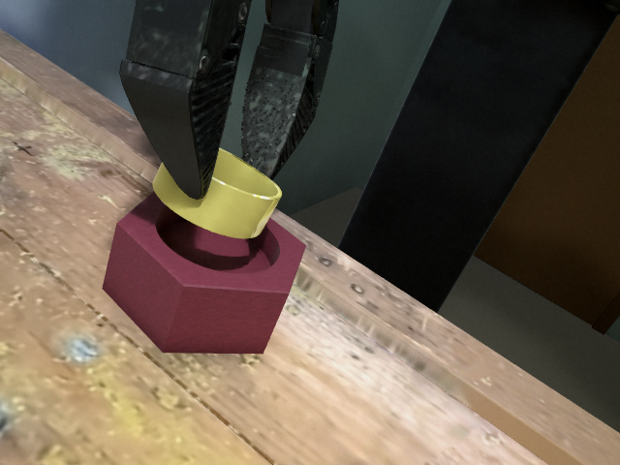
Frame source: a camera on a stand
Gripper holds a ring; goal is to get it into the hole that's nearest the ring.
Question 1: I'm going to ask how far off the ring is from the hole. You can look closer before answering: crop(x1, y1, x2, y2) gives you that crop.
crop(100, 90, 390, 380)
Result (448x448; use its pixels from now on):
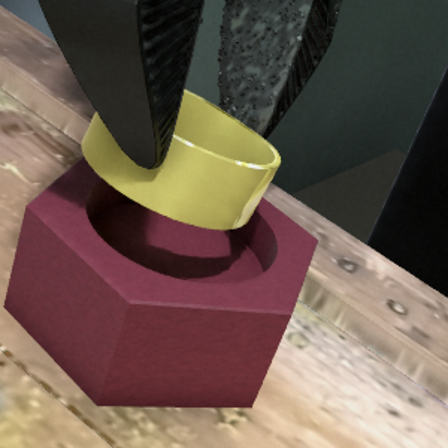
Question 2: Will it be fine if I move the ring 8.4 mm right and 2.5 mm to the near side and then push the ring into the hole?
Not yet. Tilt the ring's tail end 9° left and 8° to the near side, pivoting on its bottom. Then make that move, and slide it straight in.
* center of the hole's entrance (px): (185, 222)
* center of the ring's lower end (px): (167, 180)
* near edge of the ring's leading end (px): (157, 215)
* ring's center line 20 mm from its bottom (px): (198, 120)
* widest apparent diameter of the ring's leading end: 184 px
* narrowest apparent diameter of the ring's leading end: 64 px
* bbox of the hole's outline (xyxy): [85, 170, 277, 283]
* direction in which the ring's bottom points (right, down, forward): [-0.49, 0.82, 0.30]
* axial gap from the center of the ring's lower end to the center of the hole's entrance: 10.1 mm
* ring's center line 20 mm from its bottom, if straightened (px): (186, 119)
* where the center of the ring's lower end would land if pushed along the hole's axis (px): (158, 209)
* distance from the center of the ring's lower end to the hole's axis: 8.8 mm
